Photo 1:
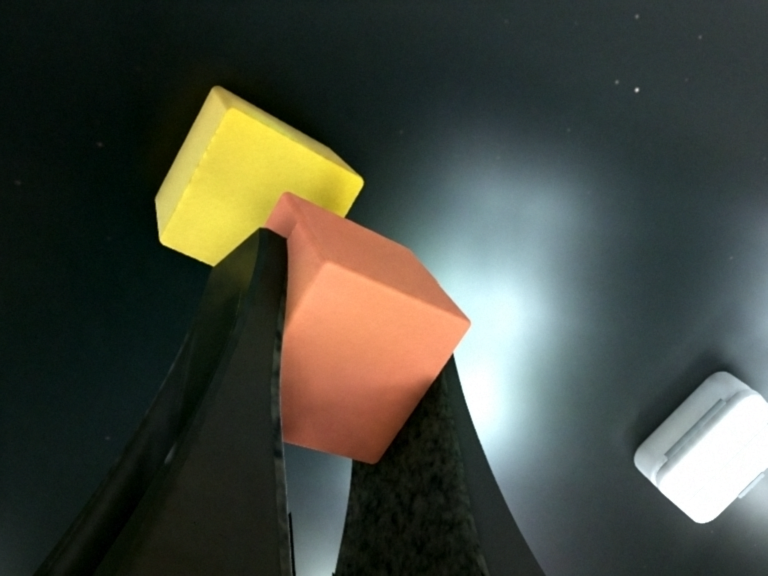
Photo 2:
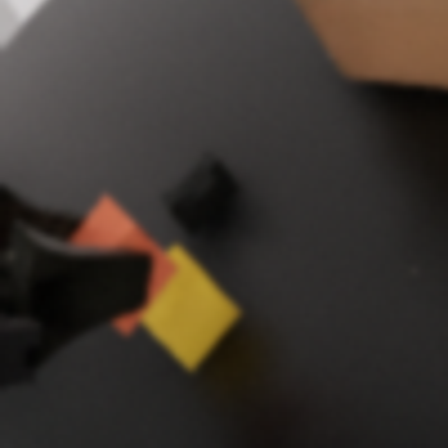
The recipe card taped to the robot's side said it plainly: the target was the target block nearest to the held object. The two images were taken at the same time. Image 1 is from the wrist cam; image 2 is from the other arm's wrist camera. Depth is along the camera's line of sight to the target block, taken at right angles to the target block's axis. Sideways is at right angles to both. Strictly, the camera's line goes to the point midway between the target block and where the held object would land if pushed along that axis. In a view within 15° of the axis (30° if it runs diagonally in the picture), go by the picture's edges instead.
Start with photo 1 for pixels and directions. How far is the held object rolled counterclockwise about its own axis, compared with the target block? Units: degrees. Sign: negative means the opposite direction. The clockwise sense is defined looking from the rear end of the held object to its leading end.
1
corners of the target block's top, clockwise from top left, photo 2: (175, 242), (204, 271), (151, 333), (125, 301)
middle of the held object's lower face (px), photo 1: (310, 288)
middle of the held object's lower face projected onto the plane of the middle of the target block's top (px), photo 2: (161, 310)
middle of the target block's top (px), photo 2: (163, 286)
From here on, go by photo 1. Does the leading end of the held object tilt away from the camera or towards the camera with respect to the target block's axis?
towards
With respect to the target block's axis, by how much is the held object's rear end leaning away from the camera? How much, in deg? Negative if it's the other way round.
6
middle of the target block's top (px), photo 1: (265, 210)
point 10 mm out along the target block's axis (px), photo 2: (150, 272)
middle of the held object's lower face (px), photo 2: (138, 286)
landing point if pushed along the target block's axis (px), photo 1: (294, 259)
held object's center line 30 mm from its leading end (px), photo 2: (97, 247)
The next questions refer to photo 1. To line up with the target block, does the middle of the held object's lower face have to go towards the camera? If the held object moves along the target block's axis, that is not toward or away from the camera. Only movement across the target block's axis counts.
yes
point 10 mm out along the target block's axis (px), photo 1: (272, 224)
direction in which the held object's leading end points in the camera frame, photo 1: [-0.35, -0.47, 0.81]
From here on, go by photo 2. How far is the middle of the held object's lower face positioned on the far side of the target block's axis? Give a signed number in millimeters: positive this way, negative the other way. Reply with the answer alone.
-11.8
